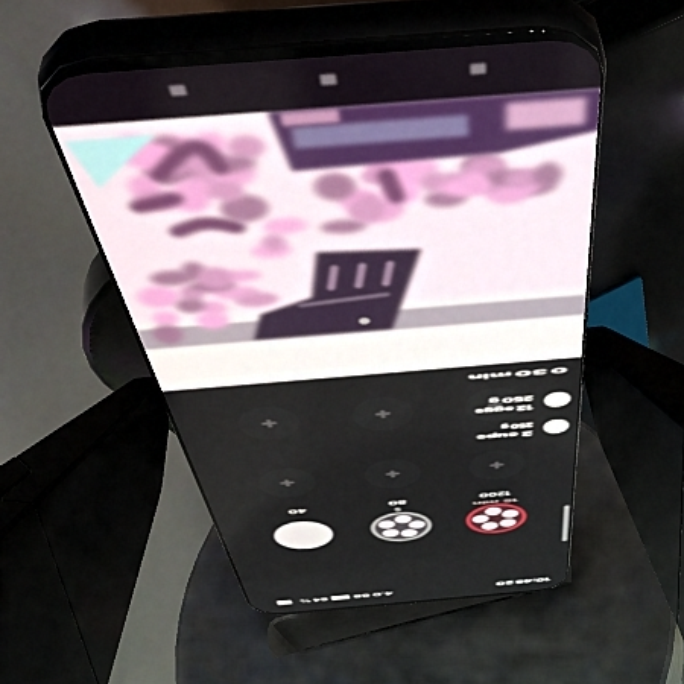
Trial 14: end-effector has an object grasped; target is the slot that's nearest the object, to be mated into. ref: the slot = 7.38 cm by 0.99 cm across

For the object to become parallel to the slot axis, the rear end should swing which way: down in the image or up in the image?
down

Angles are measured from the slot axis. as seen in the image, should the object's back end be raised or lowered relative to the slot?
it should be lowered.

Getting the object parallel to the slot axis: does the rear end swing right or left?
left

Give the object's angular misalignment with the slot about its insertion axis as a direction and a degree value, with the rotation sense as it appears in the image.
clockwise 5 deg
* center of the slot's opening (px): [418, 601]
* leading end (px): [410, 588]
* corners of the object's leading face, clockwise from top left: [270, 584], [546, 560], [550, 593], [269, 618]
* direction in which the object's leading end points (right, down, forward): [0.02, 0.66, 0.75]
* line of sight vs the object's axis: 25 deg
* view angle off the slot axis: 25 deg
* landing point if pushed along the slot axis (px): [418, 601]
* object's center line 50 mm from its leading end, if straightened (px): [348, 493]
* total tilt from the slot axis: 10 deg
